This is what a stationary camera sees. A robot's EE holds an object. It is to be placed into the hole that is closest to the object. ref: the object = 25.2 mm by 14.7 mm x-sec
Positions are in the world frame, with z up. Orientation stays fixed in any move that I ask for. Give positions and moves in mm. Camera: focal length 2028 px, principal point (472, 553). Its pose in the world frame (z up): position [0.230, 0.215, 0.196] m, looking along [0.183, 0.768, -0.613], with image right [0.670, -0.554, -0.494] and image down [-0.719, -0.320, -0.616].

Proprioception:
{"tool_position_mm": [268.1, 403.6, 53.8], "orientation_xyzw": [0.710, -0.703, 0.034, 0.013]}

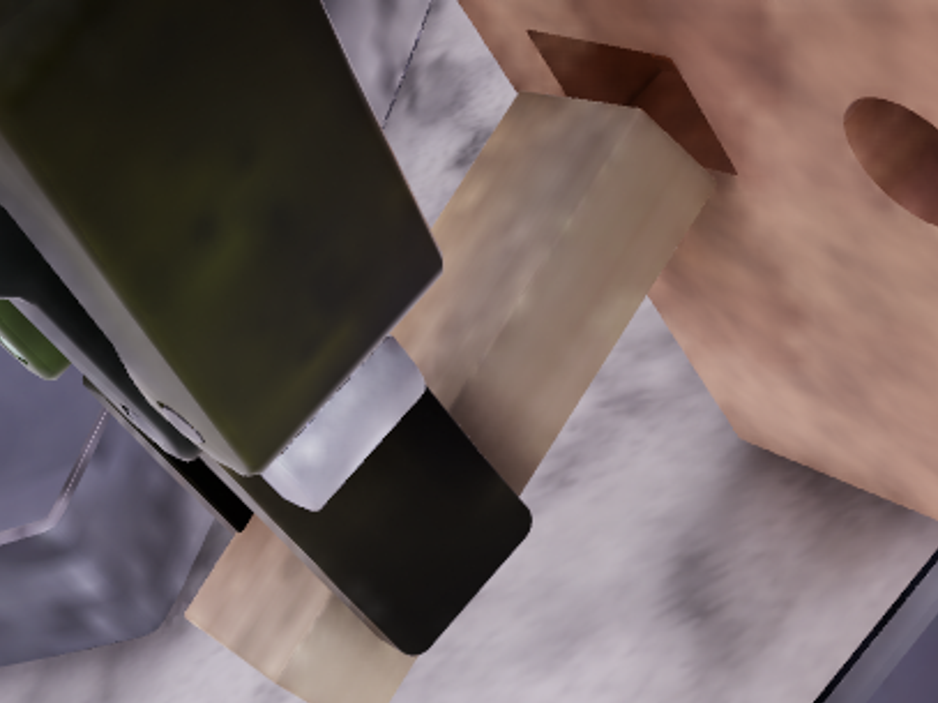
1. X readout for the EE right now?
268.1
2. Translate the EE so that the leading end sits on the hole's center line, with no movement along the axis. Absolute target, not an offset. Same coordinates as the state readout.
[268.1, 404.1, 55.5]
